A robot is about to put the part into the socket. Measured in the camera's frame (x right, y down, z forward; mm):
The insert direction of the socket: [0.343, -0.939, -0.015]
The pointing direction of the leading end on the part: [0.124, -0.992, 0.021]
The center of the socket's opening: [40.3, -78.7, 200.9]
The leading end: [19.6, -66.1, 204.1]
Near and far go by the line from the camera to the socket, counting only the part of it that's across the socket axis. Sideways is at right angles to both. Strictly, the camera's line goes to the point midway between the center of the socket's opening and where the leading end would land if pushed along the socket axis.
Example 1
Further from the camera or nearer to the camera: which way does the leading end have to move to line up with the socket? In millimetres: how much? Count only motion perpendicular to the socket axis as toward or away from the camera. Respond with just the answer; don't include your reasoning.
Nearer, 2.6 mm
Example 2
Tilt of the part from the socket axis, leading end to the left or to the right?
Left
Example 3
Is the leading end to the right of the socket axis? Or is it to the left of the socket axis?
Left
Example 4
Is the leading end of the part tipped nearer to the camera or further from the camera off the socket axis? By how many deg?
Further, 2 degrees
